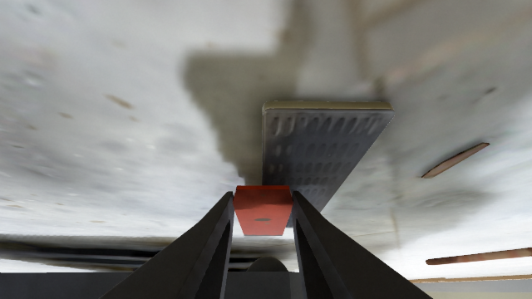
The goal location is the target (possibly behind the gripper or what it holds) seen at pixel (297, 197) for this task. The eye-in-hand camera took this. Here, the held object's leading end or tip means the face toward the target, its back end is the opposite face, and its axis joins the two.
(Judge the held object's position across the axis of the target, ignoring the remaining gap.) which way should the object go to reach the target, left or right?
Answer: right
